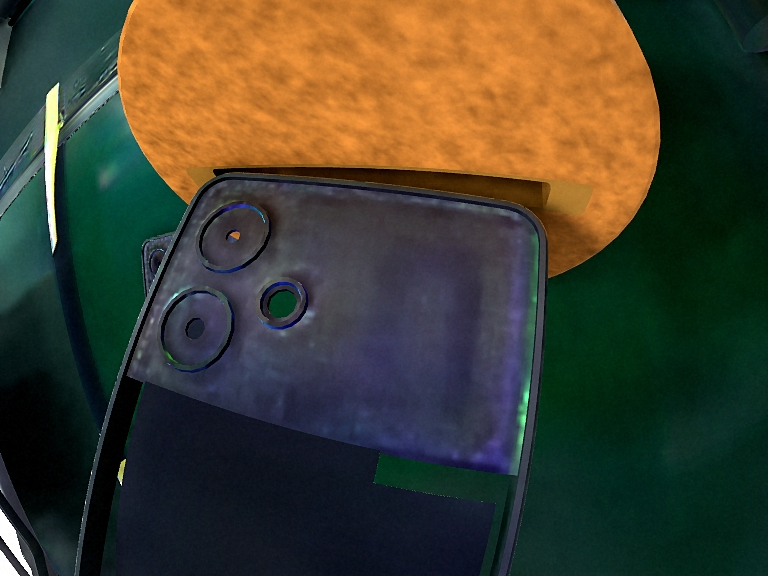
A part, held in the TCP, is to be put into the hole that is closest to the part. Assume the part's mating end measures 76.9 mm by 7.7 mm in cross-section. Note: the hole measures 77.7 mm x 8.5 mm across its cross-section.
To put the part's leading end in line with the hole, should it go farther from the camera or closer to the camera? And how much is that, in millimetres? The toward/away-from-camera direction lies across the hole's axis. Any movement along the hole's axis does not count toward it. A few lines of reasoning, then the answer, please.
Leading end at (362, 189), hole at (364, 181)
Gap along the axis ≈ 2.5 mm
Pushed straight in, it lands at (364, 179)
Its miss has a component of 1.2 px closer to the camera
Scale that way ≈ 2.8 px/mm
Offset = 1.2 / 2.8 = 0.4 mm
Answer: farther, 0.4 mm
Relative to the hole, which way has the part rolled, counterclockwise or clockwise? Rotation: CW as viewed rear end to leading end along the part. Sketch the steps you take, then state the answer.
Across its leading end, its midline runs from (224, 178) to (526, 211)
Matched to the hole, that would run from (228, 185) to (528, 204)
So it's rolled about 4° clockwise
Answer: clockwise
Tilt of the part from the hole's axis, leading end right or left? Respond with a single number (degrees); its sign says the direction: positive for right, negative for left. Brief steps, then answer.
Leading end at (362, 189)
50 mm back along its center line: (295, 432)
If it were straight, that would be at (298, 433)
The difference has a component of 3.3 px left
At about 5.96 px/mm, that's 3.3 / 5.96 = 0.6 mm
Its rear end leans asin(0.6 / 50) = 1° that way, so its leading end points right
Answer: 1
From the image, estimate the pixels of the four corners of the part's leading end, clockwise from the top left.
(218, 168), (530, 201), (522, 221), (230, 187)
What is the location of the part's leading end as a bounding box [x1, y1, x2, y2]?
[218, 168, 530, 221]
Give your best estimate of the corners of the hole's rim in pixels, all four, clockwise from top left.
(210, 169), (552, 183), (544, 208), (225, 189)
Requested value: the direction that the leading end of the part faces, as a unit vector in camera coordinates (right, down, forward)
[0.21, -0.90, 0.38]
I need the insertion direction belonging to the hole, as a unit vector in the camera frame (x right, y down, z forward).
[0.19, -0.90, 0.39]
